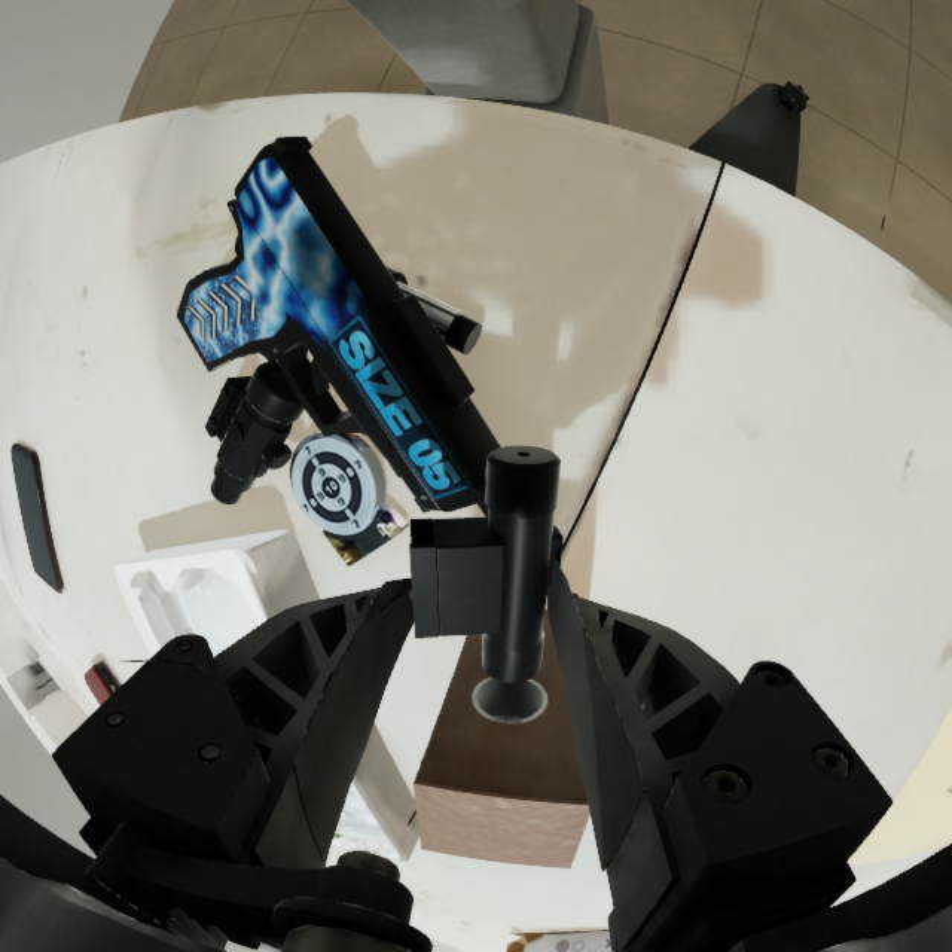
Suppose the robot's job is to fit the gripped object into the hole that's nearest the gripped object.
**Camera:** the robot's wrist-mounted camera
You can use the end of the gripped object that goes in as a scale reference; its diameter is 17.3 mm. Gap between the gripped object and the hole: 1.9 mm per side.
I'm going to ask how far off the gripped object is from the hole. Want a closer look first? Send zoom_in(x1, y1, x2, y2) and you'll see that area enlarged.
zoom_in(330, 390, 700, 760)
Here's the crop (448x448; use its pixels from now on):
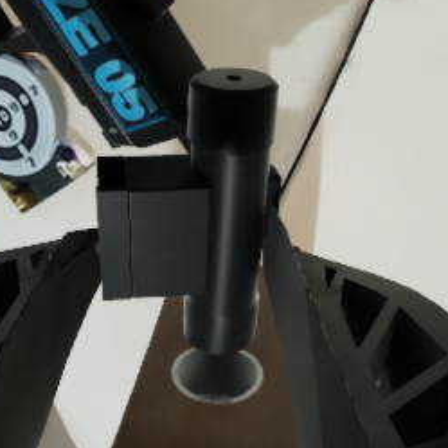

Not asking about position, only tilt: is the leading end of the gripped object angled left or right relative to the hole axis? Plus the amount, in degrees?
Right, 0.1°

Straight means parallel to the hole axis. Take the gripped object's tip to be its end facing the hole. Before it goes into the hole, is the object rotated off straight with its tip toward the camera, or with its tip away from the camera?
It's rotated with its tip away from the camera.

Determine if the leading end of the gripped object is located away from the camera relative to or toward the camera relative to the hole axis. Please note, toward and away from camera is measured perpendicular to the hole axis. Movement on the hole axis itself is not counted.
Toward

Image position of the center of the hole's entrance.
[217, 372]

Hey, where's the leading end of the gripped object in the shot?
[219, 333]

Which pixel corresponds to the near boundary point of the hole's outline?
[215, 399]

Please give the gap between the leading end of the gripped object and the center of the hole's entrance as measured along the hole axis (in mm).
17 mm

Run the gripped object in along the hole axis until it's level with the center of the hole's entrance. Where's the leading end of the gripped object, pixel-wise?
[215, 382]
